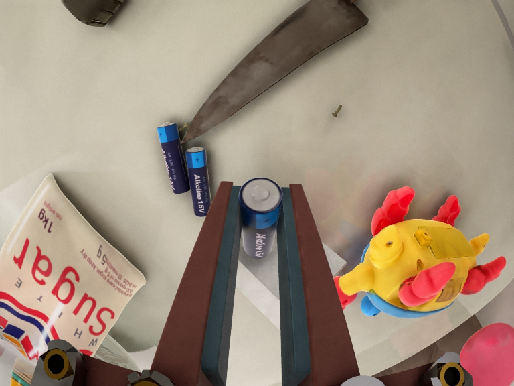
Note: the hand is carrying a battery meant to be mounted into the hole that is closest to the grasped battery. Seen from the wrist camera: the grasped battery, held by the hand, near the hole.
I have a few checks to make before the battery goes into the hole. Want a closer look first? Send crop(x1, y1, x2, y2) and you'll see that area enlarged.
crop(190, 130, 370, 310)
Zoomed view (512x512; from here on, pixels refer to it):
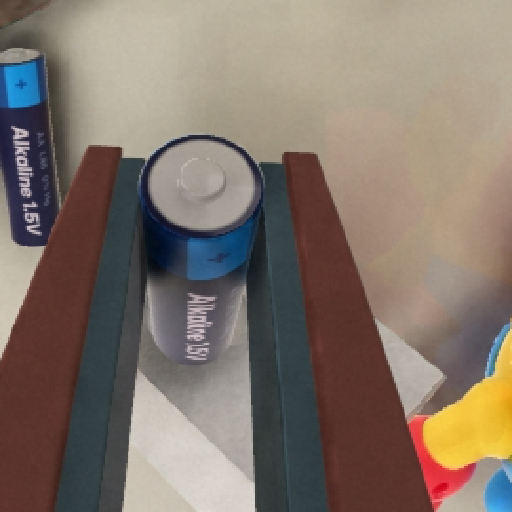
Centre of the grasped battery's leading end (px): (192, 327)
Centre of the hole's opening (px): (196, 310)
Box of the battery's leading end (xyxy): [152, 290, 233, 366]
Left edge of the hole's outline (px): (145, 307)
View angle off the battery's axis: 18.9 degrees
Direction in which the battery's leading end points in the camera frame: [-0.02, 0.52, 0.86]
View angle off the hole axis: 29.0 degrees
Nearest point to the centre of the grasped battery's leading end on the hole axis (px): (196, 301)
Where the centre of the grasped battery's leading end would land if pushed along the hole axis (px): (192, 336)
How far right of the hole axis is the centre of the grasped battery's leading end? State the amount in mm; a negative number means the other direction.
-0.5
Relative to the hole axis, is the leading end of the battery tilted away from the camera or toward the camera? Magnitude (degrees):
Away, 8.7 degrees
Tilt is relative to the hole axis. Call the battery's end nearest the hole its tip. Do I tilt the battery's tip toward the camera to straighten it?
Yes.
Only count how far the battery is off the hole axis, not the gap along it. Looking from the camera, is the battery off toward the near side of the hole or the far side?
Near side
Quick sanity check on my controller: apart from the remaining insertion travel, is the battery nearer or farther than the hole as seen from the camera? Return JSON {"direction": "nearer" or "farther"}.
{"direction": "nearer"}
